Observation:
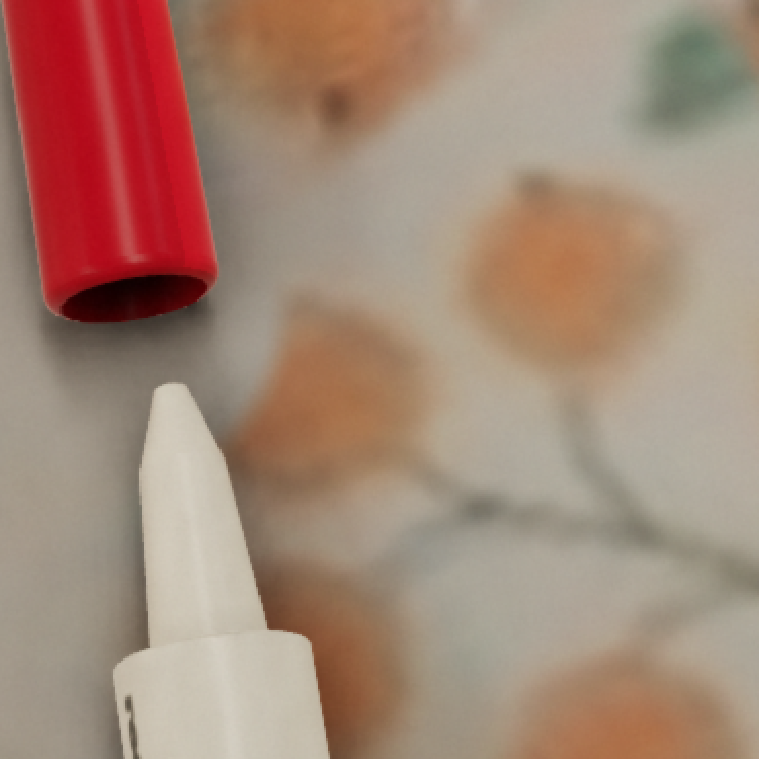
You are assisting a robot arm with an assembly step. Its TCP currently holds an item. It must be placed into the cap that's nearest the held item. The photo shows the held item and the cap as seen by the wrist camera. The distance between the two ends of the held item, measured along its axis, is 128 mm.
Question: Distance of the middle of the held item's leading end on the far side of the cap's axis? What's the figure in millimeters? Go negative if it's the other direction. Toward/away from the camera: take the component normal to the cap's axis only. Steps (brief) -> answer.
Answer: Leading end at (170, 387), cap at (133, 299)
Gap along the axis ≈ 7.7 mm
Pushed straight in, it lands at (156, 308)
Its miss has a component of 12.6 px to the far side
Scale that way ≈ 2.98 px/mm
Offset = 12.6 / 2.98 = 4.2 mm
Answer: 4.2

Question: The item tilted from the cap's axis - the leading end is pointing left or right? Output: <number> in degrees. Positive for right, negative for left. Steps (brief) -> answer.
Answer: Leading end at (170, 387)
30 mm back along its center line: (217, 699)
If it were straight, that would be at (223, 704)
The difference has a component of 4.7 px left
At about 11.08 px/mm, that's 4.7 / 11.08 = 0.4 mm
Its rear end leans asin(0.4 / 30) = 1° that way, so its leading end points right
Answer: 1

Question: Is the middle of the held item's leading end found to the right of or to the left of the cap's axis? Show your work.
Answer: Leading end at (170, 387), cap at (133, 299)
Gap along the axis ≈ 7.7 mm
Pushed straight in, it lands at (156, 308)
Its miss has a component of 21.0 px right
Scale that way ≈ 10.77 px/mm
Offset = 21.0 / 10.77 = 1.9 mm
Answer: right

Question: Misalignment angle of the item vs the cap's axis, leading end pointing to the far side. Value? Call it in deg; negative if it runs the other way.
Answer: 8
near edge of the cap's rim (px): (129, 277)
